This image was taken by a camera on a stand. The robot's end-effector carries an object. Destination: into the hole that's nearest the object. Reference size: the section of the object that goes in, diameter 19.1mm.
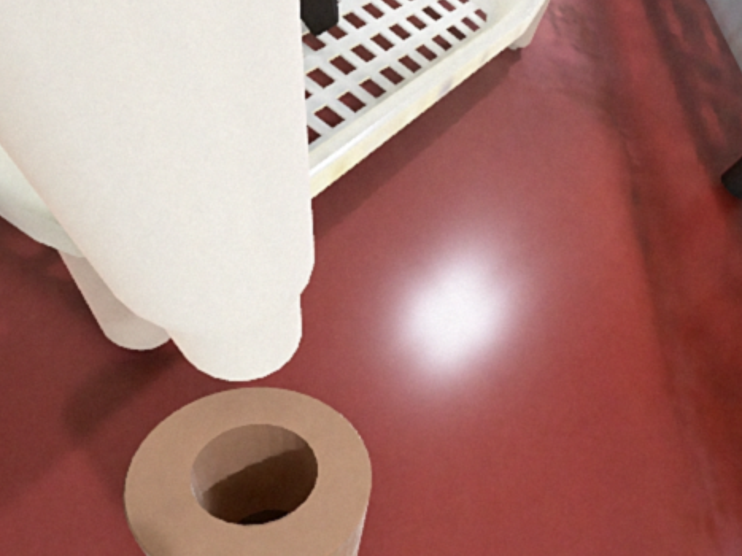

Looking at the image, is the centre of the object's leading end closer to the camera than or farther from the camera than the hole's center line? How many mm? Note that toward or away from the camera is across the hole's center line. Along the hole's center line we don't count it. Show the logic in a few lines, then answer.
Leading end at (240, 327), hole at (256, 470)
Gap along the axis ≈ 29.2 mm
Pushed straight in, it lands at (259, 458)
Its miss has a component of 11.9 px farther from the camera
Scale that way ≈ 4.8 px/mm
Offset = 11.9 / 4.8 = 2.5 mm
Answer: 2.5 mm farther
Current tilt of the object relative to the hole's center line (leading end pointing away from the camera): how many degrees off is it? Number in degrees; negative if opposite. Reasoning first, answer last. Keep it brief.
If it were straight, the object would be seen about 50° from end-on
It's seen about 32° from end-on
Its tail end leans 50 - 32 = 18° closer to the camera, so its leading end points farther from the camera
Answer: 18
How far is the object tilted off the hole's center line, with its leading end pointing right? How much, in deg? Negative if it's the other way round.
6
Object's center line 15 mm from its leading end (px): (210, 243)
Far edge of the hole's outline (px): (249, 424)
